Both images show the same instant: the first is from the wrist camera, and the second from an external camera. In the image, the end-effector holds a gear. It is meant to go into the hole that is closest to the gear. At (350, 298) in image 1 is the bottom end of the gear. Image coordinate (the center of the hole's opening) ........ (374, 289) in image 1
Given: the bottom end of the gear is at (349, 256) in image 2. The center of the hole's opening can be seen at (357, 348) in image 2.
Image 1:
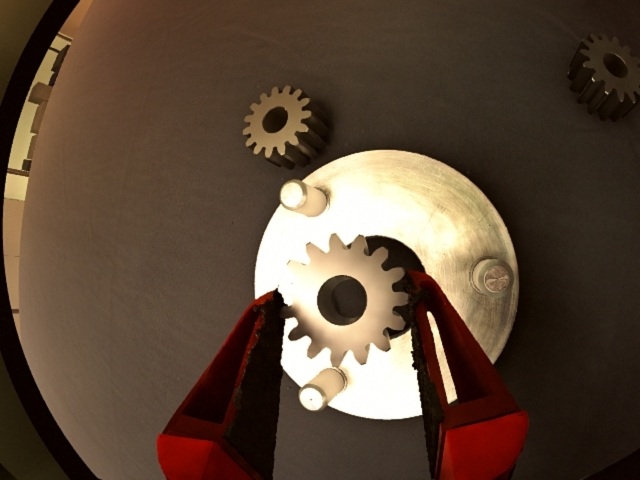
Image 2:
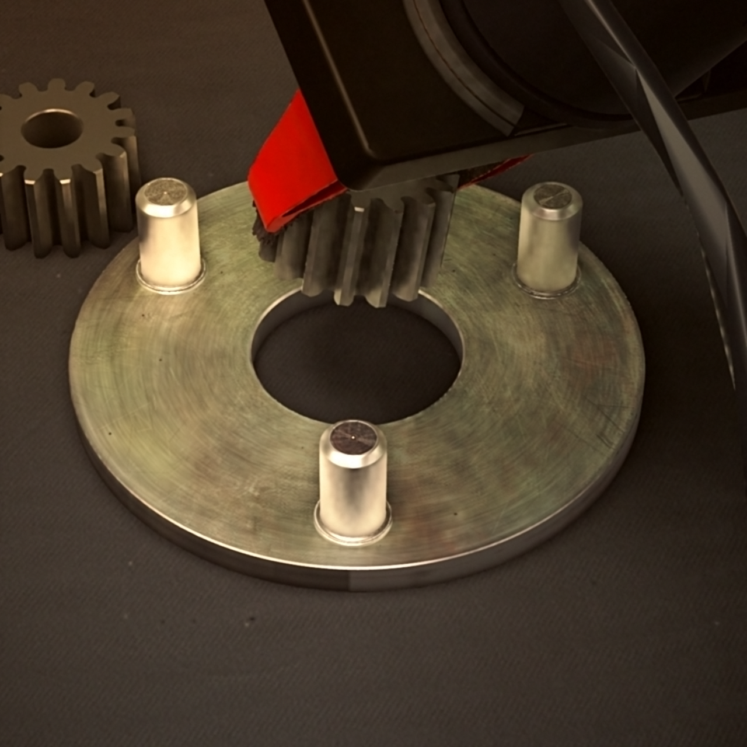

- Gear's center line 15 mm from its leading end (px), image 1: (345, 299)
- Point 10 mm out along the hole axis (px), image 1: (369, 291)
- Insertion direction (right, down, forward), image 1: [0.39, 0.06, 0.92]
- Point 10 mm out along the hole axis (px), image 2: (357, 318)
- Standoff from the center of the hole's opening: 31.1 mm
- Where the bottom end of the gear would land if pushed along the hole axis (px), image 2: (348, 354)
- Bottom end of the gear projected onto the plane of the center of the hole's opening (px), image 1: (369, 291)
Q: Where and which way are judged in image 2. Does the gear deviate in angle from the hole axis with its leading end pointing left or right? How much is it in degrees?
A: 8.3° left
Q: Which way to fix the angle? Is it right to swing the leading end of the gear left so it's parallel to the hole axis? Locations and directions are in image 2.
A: No
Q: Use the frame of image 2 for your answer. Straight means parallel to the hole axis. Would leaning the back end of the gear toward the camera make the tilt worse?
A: No
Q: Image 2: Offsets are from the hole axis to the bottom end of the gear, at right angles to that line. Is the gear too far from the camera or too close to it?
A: Too close to the camera, by 2.0 mm.
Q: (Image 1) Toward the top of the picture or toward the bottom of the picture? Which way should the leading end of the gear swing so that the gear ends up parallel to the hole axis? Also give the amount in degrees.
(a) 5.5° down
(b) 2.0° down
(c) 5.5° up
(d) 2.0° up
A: c
